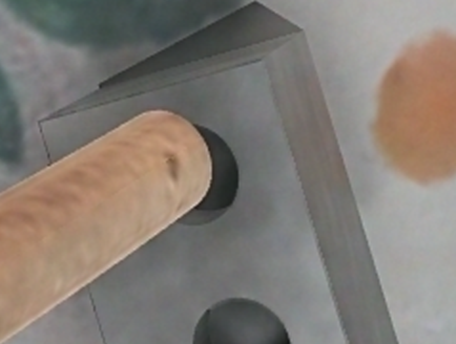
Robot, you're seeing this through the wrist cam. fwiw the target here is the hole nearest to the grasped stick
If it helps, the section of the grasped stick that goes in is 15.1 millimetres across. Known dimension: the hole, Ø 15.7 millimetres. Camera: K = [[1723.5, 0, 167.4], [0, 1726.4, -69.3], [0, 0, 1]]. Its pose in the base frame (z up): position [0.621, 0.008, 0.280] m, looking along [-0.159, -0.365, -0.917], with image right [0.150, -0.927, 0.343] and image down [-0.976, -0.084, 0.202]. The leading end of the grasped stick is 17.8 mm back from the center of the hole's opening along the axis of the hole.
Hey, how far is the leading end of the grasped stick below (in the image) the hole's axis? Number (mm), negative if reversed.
-5.9
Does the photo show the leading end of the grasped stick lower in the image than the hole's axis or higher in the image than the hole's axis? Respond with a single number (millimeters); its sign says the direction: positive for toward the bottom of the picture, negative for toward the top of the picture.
-5.9
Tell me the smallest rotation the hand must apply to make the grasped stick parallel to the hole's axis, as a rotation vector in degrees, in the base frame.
[10, 6, -5]
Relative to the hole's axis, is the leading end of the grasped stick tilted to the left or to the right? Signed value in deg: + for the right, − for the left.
12
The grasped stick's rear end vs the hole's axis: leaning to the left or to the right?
Left
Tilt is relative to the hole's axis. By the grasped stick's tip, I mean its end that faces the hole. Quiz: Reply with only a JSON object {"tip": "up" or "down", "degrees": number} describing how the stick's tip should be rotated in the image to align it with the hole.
{"tip": "down", "degrees": 6}
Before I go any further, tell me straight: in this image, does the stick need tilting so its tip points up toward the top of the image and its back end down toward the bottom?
No
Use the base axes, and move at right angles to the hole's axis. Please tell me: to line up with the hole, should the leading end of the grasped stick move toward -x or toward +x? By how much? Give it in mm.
6.0 mm -x
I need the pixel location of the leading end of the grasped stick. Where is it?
(167, 160)
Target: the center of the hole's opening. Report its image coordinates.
(189, 174)
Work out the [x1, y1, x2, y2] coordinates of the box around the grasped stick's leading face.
[121, 109, 214, 210]
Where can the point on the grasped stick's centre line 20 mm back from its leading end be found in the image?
(99, 203)
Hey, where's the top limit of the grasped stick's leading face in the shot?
(164, 108)
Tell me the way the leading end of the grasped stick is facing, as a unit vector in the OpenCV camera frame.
[0.44, -0.17, 0.88]
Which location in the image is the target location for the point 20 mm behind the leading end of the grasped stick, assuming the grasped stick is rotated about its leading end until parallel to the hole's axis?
(128, 190)
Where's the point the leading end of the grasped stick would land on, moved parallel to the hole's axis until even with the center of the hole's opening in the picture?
(197, 137)
